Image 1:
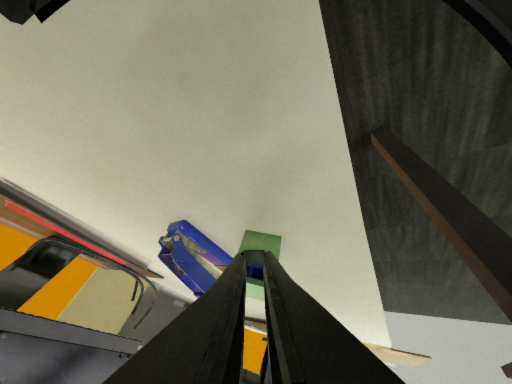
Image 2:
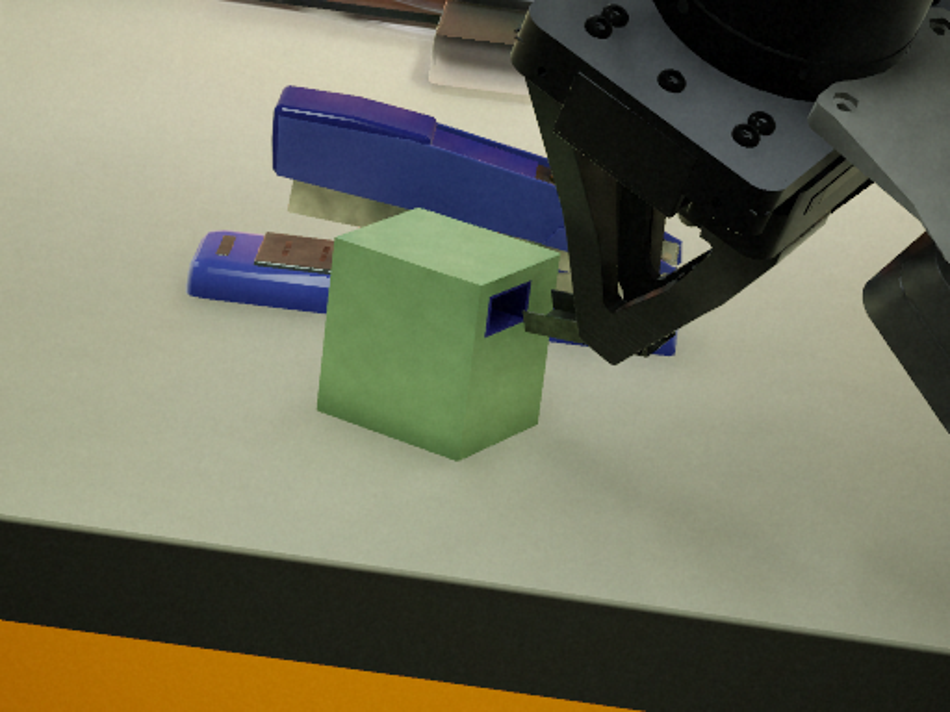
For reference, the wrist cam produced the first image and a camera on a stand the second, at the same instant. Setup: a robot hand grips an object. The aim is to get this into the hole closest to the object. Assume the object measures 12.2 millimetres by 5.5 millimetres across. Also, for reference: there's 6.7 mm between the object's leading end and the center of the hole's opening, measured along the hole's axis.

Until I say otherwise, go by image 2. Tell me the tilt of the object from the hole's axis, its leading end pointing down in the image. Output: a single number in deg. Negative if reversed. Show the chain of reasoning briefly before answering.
Leading end at [538, 310]
10 mm back along its center line: [573, 317]
If it were straight, that would be at [574, 322]
The difference has a component of 4.2 px up in the image
At about 4.32 px/mm, that's 4.2 / 4.32 = 1.0 mm
Its tail end leans asin(1.0 / 10) = 6° that way, so its leading end points down in the image
=> 6
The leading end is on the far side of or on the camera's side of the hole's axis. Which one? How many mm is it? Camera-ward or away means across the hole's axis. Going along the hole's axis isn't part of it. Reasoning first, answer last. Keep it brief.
Image 2: leading end at [538, 310], hole at [508, 308]
Image 1: leading end at [255, 269], hole at [259, 272]
Let g be the gap along the axis, d the offset away from image 2's camera, and s the offset downward in image 2
s ≈ -1.9 mm
In image 2 it looks 6.9 mm out along the axis: 0.88 g + 0.48 d = 6.9
In image 1 it looks -2.8 mm across the axis (right is positive): -0.79 d + 0.62 s = -2.8
Solving: g = 6.7 mm, d = 2.1 mm
=> 2.1 mm to the far side
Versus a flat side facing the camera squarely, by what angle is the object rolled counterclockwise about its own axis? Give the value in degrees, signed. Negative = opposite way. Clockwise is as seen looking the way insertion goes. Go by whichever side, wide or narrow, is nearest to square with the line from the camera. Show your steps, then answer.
Across its leading end, its midline runs from [537, 300] to [540, 321]
Square to the camera, that would run from [541, 299] to [536, 322]
So it's rolled about 32° counterclockwise
=> 32
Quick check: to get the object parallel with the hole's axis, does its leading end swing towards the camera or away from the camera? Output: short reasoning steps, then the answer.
If it were straight, the object would be seen about 62° from end-on
It's seen about 56° from end-on
Its tail end leans 62 - 56 = 6° towards the camera, so its leading end points away from the camera
=> Towards
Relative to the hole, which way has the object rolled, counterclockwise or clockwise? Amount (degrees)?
13 degrees counterclockwise
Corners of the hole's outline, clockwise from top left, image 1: [250, 264], [269, 268], [268, 280], [247, 276]
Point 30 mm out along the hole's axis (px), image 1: [258, 254]
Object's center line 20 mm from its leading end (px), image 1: [254, 261]
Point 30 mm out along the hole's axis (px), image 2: [617, 345]
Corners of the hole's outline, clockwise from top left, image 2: [492, 298], [528, 284], [523, 318], [487, 333]
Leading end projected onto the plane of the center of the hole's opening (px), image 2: [514, 302]
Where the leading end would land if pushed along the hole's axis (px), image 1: [255, 272]
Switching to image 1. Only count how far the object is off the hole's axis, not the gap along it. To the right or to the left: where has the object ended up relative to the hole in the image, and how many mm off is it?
To the left, 2.8 mm
